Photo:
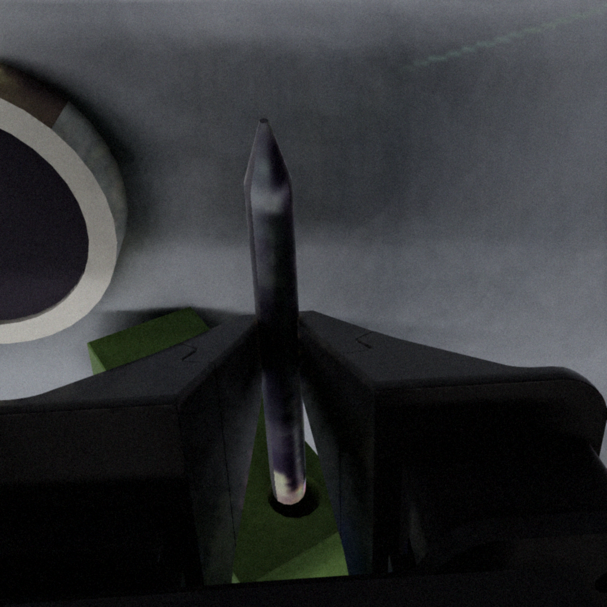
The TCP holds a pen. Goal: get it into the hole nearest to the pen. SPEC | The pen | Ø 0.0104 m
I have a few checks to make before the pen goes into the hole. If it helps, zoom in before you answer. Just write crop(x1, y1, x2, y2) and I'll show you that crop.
crop(200, 380, 360, 540)
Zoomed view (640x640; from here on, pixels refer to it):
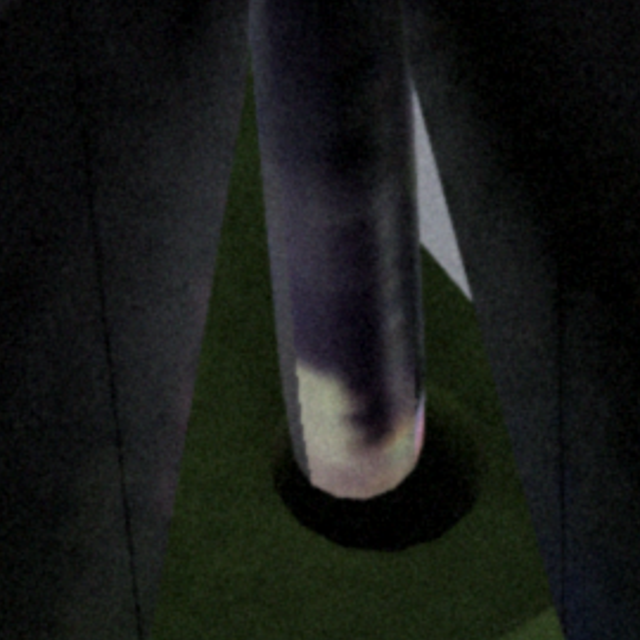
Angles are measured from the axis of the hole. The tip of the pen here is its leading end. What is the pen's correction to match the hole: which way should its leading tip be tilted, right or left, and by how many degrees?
Left, 3 degrees
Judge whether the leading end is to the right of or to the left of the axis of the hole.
Left
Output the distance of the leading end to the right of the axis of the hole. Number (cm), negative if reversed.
-0.16
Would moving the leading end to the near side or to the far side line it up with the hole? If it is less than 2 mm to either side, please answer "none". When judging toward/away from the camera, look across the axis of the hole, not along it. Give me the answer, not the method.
none
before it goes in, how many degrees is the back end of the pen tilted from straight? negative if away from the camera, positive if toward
+7°
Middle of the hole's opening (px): (378, 457)
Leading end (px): (357, 447)
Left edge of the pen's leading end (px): (292, 446)
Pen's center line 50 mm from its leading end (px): (329, 28)
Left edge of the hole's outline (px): (268, 451)
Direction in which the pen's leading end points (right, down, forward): [0.02, 0.71, 0.71]
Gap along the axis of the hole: 0.06 cm
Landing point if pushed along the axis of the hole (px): (357, 452)
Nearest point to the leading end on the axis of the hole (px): (379, 452)
